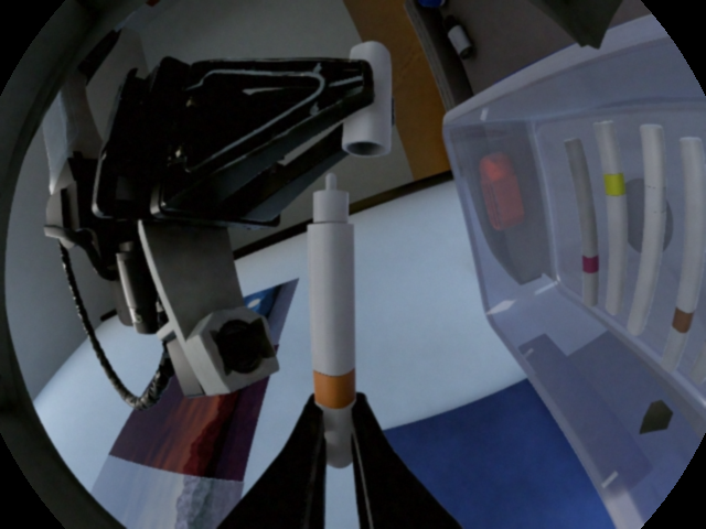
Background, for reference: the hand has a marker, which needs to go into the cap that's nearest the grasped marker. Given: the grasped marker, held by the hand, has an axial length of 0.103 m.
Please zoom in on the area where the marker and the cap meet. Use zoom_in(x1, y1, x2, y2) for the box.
zoom_in(230, 120, 410, 300)
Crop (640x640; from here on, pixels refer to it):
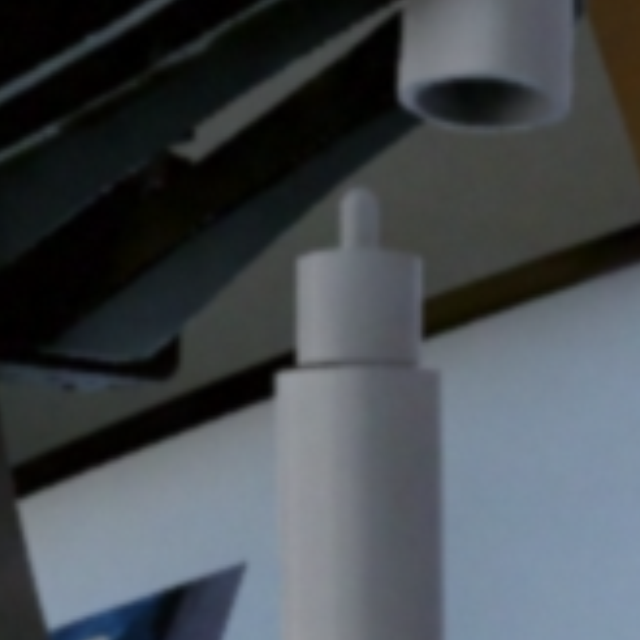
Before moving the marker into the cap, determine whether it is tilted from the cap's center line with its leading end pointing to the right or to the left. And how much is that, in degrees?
left, 4°
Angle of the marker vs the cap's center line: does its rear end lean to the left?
no
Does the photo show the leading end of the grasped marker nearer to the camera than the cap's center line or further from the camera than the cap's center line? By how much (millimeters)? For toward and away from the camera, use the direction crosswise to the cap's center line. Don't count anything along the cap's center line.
further, 6.7 mm
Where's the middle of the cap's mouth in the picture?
(484, 103)
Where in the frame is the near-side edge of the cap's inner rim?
(490, 77)
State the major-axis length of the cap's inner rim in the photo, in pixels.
139 px
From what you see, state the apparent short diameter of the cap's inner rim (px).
50 px
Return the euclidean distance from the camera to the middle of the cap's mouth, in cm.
7.8 cm
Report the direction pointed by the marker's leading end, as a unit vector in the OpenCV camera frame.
[-0.01, -1.00, -0.08]
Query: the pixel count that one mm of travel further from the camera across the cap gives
4.6
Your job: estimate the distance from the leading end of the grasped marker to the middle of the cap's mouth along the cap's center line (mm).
5.8 mm
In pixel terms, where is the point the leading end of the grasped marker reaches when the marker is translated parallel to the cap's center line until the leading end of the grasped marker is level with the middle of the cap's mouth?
(364, 124)
